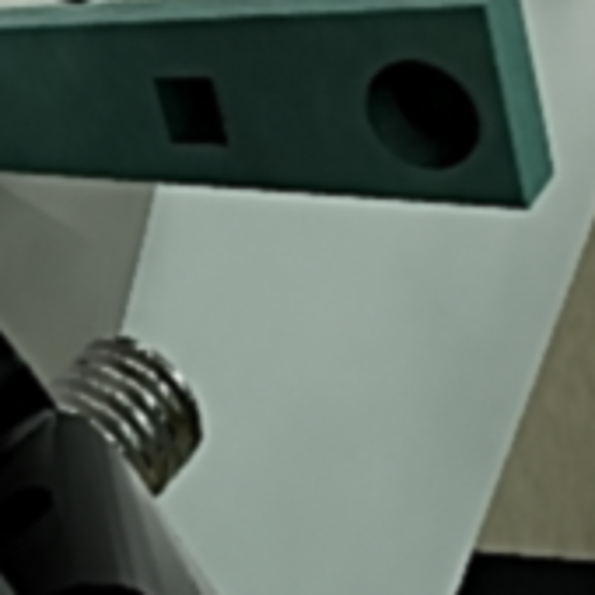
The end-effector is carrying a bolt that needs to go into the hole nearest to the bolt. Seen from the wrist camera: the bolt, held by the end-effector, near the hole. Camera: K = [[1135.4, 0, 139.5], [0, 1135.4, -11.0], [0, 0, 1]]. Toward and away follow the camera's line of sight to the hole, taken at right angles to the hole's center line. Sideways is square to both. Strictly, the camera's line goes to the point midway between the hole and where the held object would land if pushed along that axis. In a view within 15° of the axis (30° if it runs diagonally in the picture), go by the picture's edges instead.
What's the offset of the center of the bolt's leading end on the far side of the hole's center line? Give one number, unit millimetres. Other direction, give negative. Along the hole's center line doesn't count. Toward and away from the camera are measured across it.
-0.1
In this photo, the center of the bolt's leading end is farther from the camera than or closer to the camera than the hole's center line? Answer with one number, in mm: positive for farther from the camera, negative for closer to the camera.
-0.1
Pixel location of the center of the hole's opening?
[420, 115]
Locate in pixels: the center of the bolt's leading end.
[150, 390]
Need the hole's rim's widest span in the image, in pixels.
124
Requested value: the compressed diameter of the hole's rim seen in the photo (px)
97
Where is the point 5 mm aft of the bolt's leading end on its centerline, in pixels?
[126, 416]
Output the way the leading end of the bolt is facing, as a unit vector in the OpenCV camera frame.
[0.61, -0.41, 0.68]
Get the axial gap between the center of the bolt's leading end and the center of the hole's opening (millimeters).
86.0
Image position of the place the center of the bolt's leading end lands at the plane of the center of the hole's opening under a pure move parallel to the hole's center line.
[418, 113]
